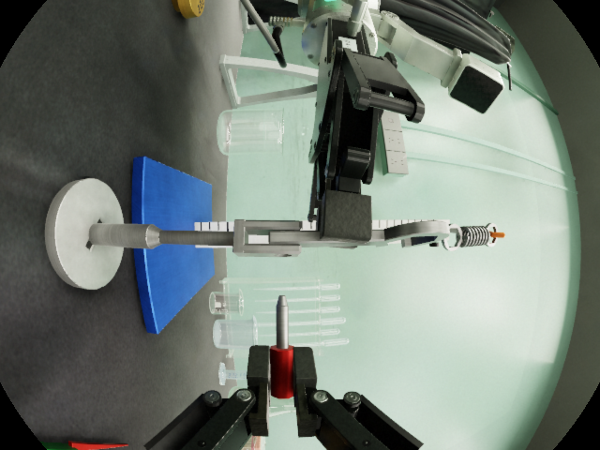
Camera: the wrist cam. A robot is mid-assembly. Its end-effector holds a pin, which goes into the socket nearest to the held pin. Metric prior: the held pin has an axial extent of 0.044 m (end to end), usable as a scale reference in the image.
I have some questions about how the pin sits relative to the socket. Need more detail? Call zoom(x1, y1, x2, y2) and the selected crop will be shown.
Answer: zoom(210, 230, 350, 370)
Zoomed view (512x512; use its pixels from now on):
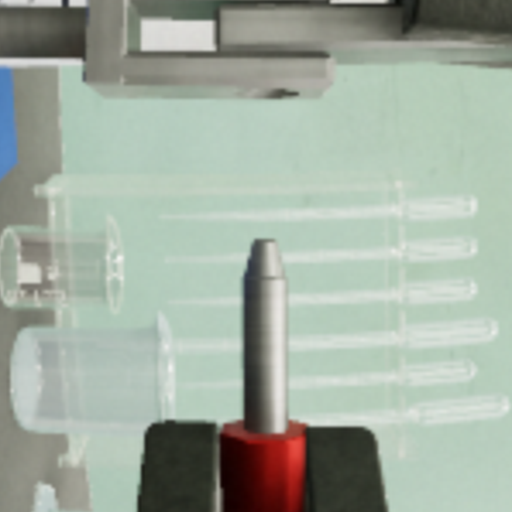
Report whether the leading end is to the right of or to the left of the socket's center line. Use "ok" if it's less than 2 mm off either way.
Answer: ok
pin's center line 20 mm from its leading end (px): [265, 413]
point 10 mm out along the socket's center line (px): [266, 184]
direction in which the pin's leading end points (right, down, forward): [0.00, -0.97, 0.25]
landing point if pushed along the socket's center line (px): [264, 97]
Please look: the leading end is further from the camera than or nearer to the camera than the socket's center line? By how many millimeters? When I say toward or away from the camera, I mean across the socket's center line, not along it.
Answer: Can't tell exactly from this view: probably between 1.0 mm further and 12.0 mm further. A closer look or another angle would help.
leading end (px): [264, 239]
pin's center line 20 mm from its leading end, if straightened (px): [266, 414]
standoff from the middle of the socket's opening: 15.9 mm
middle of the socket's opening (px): [266, 92]
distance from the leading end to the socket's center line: 3.2 mm
